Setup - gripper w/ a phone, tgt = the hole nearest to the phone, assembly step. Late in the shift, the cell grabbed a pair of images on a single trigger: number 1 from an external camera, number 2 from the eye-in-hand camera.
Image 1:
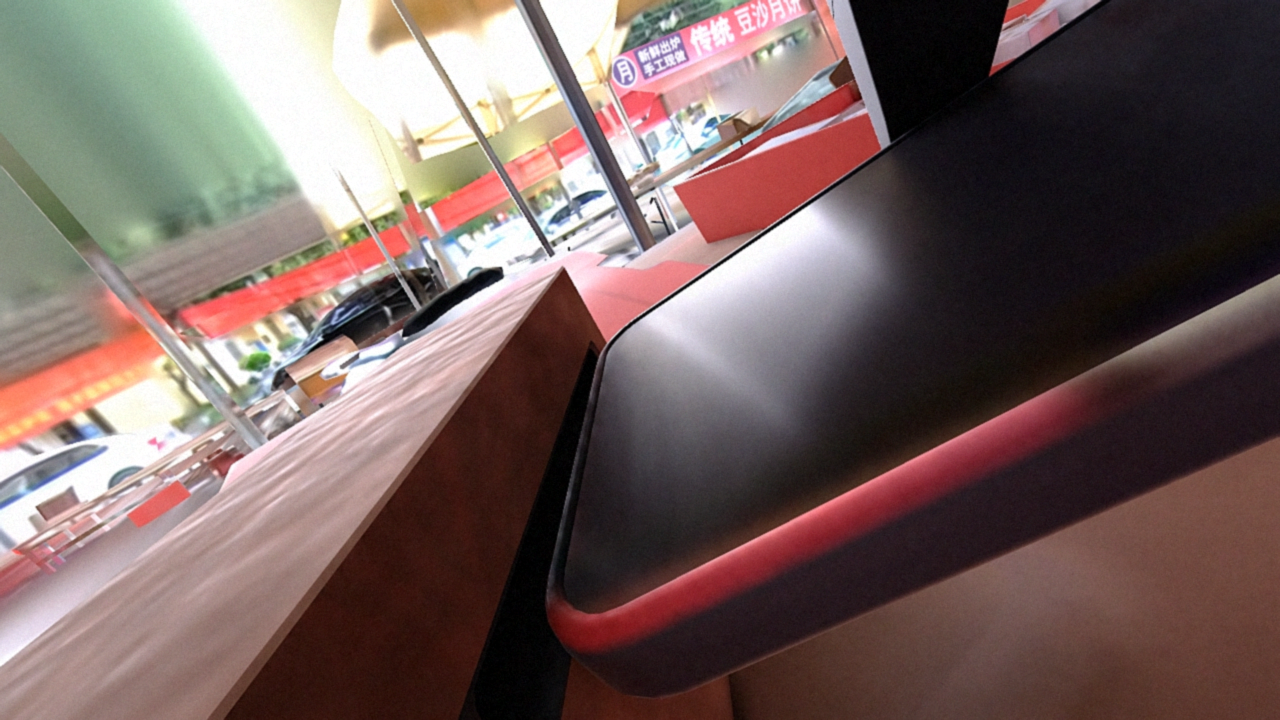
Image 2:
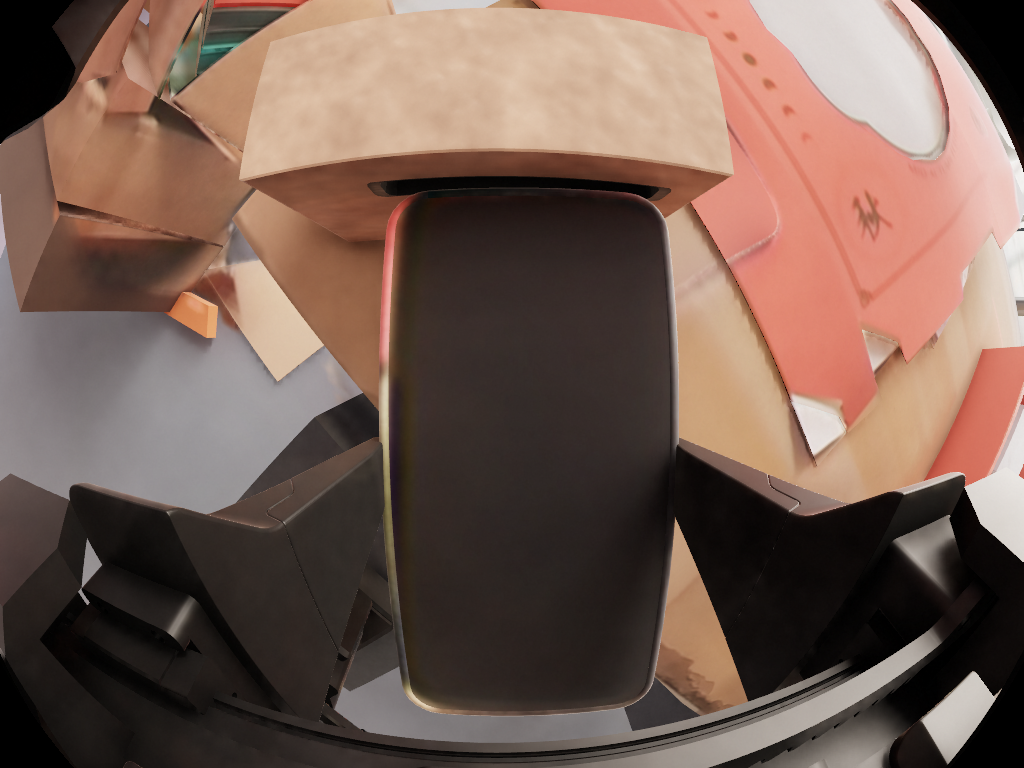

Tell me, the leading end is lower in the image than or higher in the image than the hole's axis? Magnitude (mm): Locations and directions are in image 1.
Higher, 0.8 mm
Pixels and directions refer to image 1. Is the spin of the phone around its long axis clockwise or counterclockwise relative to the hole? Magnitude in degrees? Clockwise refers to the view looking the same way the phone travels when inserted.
Counterclockwise, 2°
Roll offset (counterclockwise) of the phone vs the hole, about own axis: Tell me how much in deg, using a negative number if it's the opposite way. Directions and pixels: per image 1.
2
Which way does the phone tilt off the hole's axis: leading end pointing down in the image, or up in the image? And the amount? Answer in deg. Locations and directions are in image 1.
Down, 8°
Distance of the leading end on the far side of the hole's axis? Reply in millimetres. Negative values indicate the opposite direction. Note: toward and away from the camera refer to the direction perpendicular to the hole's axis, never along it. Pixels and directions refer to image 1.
1.7
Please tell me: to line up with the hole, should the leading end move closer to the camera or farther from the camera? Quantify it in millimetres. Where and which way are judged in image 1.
Closer, 1.7 mm
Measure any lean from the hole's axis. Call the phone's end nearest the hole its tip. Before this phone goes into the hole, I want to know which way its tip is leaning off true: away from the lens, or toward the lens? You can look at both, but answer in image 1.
Away from the lens
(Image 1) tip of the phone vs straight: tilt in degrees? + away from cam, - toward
+5°
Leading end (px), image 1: (594,459)
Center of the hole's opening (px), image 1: (577,472)
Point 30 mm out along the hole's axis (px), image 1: (754,400)
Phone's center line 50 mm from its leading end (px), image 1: (882,284)
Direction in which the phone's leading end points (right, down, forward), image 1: [-0.81, 0.53, 0.26]
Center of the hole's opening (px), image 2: (521,184)
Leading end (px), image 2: (527,193)
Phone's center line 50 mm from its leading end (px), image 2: (530,365)
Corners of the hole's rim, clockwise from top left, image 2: (377,182), (662,187), (647,200), (388,196)
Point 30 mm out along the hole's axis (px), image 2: (521,285)
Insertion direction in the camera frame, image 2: [0.00, -0.99, -0.13]
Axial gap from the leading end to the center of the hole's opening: 2.7 mm
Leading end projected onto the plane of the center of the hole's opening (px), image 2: (527,185)
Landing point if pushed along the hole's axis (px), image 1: (579,465)
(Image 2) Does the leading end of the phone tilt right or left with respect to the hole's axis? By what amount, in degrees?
Left, 1°
